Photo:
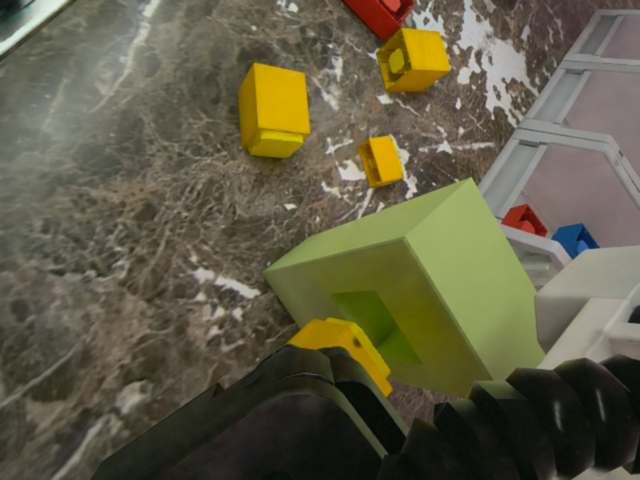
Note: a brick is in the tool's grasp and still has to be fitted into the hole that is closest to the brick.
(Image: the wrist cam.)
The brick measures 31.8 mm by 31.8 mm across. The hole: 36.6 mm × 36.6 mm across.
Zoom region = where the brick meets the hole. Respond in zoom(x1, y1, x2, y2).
zoom(300, 260, 460, 420)
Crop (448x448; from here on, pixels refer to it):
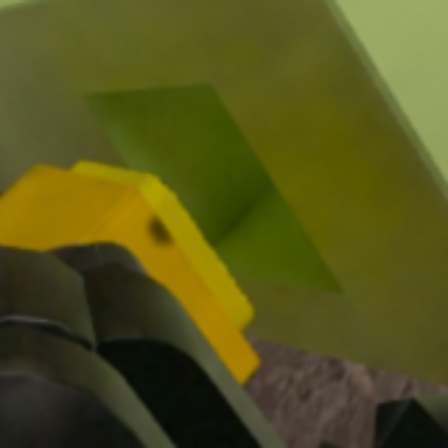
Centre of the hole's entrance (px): x=202, y=186
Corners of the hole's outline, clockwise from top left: x=80, y=94, x=210, y=84, x=346, y=294, x=196, y=268
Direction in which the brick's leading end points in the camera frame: [0.71, -0.58, 0.40]
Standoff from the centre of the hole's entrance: 9.9 mm
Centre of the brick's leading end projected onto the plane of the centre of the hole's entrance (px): x=205, y=192

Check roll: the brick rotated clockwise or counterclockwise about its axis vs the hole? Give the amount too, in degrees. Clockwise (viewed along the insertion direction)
Clockwise, 2 deg

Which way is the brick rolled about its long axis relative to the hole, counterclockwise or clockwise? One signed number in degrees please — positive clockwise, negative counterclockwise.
2

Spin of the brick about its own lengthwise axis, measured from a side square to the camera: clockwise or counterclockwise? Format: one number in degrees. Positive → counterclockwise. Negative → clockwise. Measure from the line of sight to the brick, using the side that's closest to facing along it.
-28

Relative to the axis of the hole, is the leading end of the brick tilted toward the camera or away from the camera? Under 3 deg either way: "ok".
Toward

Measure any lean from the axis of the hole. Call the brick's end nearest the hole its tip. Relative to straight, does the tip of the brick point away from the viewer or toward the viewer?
toward

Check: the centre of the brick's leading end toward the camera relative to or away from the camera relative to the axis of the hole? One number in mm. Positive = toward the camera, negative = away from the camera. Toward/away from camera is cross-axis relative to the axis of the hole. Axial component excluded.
-0.7
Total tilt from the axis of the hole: 5 deg
